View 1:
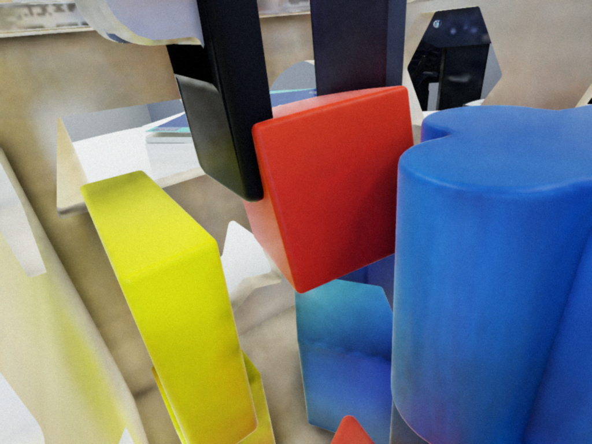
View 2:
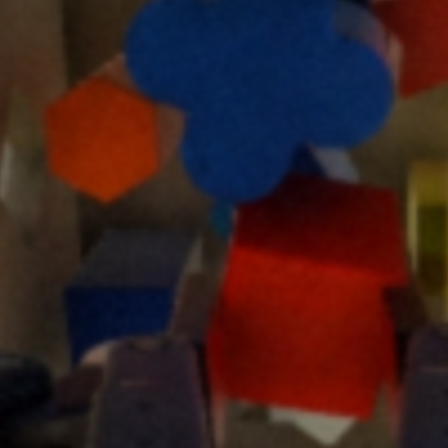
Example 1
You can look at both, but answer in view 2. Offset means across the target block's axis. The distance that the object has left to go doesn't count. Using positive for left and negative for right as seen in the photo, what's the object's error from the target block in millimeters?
-5.6 mm
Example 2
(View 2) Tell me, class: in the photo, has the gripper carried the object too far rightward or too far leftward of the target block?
It has carried it too far rightward.
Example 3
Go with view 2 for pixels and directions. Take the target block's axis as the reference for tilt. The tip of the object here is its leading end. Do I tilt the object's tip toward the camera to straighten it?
No.
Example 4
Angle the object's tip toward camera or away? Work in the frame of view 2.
away
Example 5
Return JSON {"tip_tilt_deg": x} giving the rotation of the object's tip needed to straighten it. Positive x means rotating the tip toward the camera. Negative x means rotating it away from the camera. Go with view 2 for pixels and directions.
{"tip_tilt_deg": -6}
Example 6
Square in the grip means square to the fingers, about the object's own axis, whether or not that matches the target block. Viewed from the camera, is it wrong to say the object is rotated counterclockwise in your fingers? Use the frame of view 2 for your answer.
Yes
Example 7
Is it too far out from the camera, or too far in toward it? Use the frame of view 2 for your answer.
Too far in toward the camera, 6.0 mm.
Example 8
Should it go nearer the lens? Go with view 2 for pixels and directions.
No
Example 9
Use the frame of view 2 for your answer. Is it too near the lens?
Yes
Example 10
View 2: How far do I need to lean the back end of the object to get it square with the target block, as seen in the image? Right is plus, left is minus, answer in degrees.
-5°
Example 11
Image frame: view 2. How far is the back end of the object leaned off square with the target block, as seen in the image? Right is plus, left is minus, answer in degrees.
5°
